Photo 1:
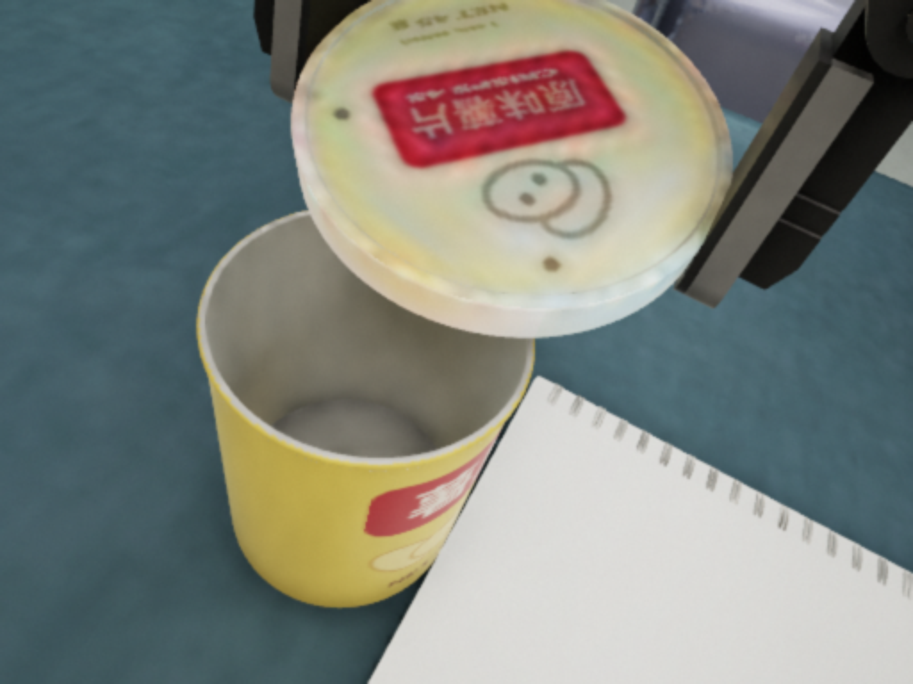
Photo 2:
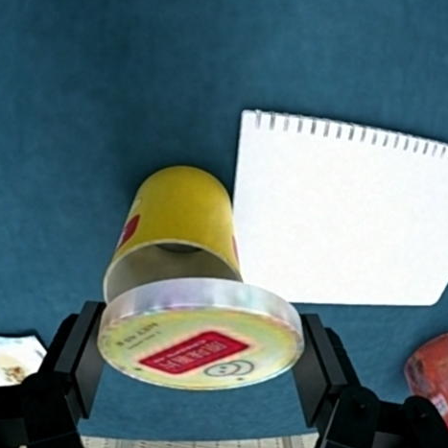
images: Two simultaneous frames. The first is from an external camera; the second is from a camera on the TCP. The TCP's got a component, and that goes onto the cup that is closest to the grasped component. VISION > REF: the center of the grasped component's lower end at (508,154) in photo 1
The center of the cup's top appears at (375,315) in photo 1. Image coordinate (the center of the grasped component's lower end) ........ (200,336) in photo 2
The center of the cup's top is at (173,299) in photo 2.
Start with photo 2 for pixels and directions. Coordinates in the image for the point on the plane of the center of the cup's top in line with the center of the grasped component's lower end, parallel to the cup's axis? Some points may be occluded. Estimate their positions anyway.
(201,273)
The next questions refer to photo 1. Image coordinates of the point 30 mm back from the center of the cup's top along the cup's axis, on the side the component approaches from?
(394,198)
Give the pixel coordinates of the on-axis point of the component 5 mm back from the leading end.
(512,133)
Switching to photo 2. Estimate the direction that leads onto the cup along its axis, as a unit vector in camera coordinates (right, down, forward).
[-0.04, -0.57, 0.82]
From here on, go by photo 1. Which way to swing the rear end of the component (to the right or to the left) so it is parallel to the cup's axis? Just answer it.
Right
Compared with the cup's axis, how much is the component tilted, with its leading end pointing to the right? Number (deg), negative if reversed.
5
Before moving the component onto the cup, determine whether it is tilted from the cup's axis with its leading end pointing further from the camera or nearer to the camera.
Further
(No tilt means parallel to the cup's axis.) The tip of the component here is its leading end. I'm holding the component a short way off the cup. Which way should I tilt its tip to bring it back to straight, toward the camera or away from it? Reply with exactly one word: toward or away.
toward
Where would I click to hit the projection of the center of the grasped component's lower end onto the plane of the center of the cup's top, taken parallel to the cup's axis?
(464,293)
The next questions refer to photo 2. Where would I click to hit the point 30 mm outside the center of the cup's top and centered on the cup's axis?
(169,350)
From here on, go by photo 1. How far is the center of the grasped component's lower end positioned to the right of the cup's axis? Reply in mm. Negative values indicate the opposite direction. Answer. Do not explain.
16.8
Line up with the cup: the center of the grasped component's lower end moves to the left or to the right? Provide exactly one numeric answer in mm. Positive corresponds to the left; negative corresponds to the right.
16.8
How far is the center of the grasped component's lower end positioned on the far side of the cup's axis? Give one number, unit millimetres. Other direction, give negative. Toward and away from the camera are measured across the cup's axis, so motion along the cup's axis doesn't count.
11.9
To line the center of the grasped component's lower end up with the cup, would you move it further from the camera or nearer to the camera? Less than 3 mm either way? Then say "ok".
Nearer
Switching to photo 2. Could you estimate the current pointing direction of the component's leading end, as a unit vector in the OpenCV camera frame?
[-0.02, -0.75, 0.66]
